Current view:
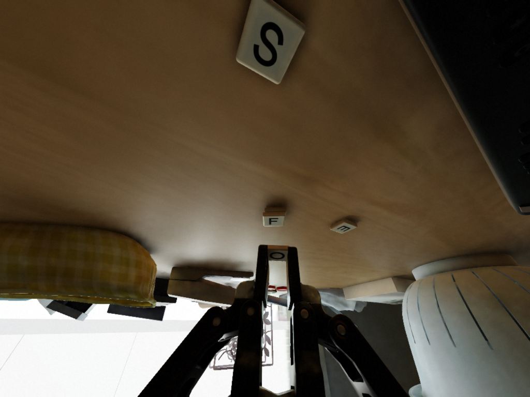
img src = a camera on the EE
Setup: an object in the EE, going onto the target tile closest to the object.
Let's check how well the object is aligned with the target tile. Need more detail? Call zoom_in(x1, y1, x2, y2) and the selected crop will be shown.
zoom_in(250, 170, 350, 270)
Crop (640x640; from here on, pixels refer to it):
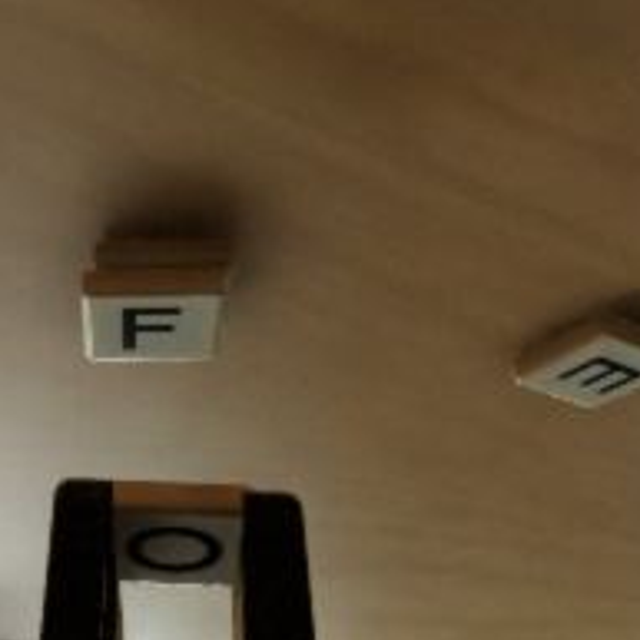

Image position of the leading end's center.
(174, 520)

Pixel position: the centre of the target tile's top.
(152, 329)

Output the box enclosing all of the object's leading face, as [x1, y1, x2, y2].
[98, 474, 256, 561]

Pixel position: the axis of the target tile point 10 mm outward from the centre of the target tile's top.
(155, 397)

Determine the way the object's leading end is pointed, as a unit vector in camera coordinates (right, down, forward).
[0.06, -0.67, 0.74]

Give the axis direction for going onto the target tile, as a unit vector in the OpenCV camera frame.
[0.00, -0.79, 0.61]

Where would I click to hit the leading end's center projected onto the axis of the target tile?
(159, 505)

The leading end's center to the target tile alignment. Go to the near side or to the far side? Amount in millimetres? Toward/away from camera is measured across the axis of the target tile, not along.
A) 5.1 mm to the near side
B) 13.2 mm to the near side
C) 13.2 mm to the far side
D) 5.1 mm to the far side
A

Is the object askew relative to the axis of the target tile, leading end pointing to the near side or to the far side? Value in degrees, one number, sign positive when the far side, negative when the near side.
10

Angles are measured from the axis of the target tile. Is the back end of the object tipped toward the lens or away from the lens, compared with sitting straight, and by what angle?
Toward the lens, 10°
